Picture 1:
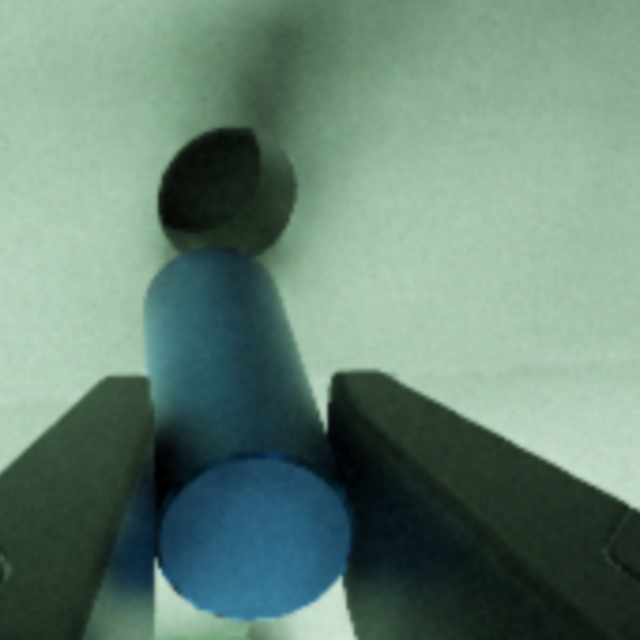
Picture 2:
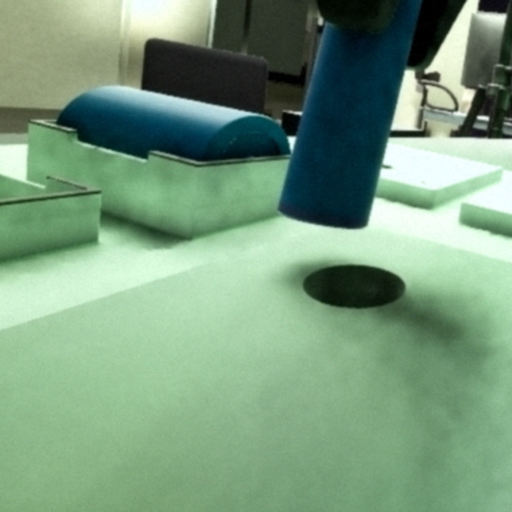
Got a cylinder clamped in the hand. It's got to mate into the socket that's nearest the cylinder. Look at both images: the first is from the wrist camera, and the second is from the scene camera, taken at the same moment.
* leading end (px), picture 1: (211, 311)
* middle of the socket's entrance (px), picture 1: (228, 198)
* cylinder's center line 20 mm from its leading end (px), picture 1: (225, 383)
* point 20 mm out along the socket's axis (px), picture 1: (282, 251)
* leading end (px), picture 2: (323, 219)
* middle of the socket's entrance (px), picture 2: (356, 283)
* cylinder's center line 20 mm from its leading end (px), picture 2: (349, 116)
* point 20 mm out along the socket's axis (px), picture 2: (372, 171)
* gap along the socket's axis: 8.1 mm
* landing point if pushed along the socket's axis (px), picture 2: (318, 261)
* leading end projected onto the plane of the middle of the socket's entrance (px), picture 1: (193, 287)
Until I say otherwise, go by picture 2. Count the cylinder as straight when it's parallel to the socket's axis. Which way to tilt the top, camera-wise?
Toward the camera.
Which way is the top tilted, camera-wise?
Away from the camera.
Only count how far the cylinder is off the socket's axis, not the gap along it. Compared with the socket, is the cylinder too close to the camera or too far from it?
Too far
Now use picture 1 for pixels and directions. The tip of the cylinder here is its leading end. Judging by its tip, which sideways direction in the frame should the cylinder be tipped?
Left
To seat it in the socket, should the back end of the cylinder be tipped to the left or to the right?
right
